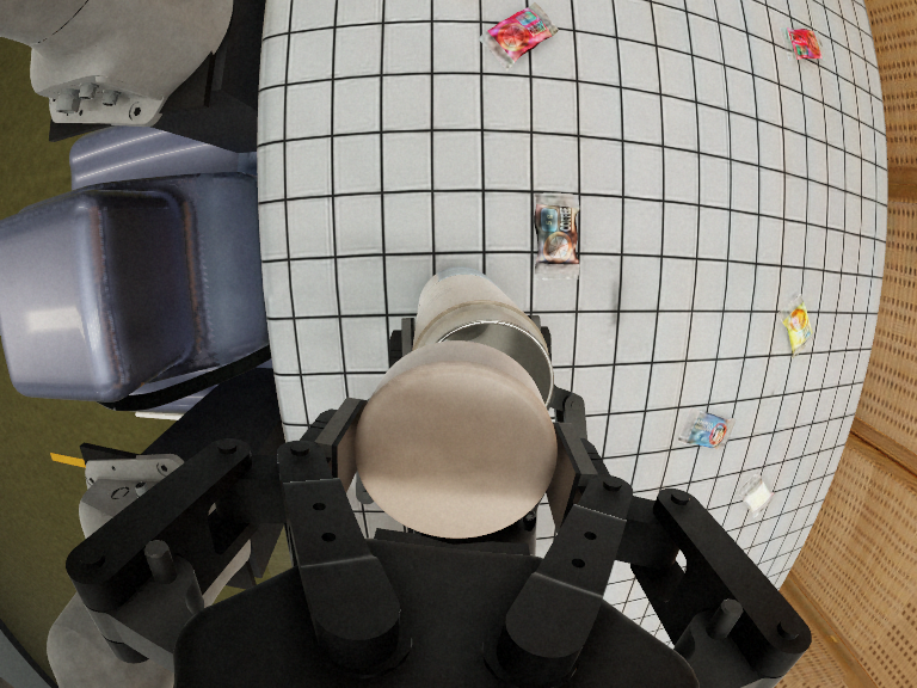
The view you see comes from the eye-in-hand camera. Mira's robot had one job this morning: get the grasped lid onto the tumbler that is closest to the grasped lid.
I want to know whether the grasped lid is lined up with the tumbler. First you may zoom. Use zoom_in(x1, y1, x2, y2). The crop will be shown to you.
zoom_in(300, 250, 620, 570)
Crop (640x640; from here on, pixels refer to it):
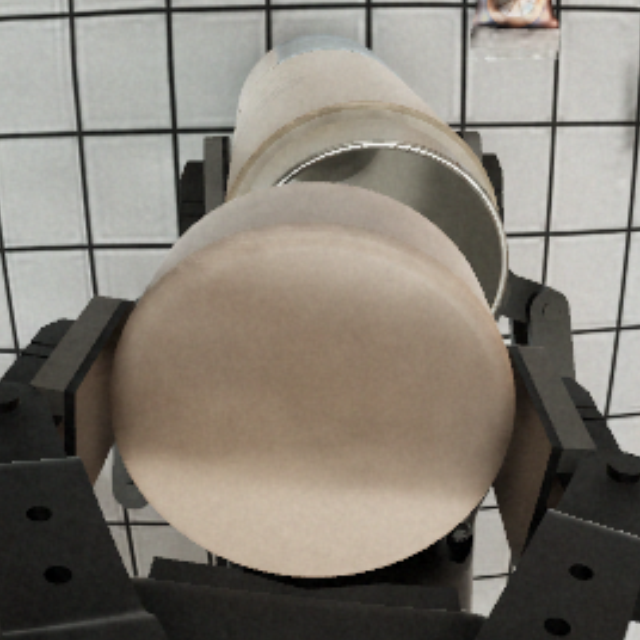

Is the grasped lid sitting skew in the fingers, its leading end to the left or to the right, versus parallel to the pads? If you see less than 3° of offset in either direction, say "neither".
neither

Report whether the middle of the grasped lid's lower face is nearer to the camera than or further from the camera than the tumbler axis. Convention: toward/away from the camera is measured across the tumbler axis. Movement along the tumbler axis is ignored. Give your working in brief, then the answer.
Leading end at (315, 352), tumbler at (374, 275)
Gap along the axis ≈ 21.2 mm
Pushed straight on, it lands at (308, 305)
Its miss has a component of 13.9 px further from the camera
Scale that way ≈ 4.53 px/mm
Offset = 13.9 / 4.53 = 3.1 mm
Answer: Further

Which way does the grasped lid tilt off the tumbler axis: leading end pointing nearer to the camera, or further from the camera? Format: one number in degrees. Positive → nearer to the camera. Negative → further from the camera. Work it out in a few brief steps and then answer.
Leading end at (315, 352)
20 mm back along its center line: (311, 407)
If it were straight, that would be at (322, 409)
The difference has a component of 4.8 px nearer to the camera
At about 5.36 px/mm, that's 4.8 / 5.36 = 0.9 mm
Its rear end leans asin(0.9 / 20) = 3° that way, so its leading end points further from the camera
Answer: -3

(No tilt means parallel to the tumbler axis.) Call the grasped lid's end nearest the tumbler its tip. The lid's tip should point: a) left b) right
a

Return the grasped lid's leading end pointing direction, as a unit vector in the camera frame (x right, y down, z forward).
[0.03, -0.25, 0.97]

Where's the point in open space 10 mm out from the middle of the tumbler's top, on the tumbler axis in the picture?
(381, 295)
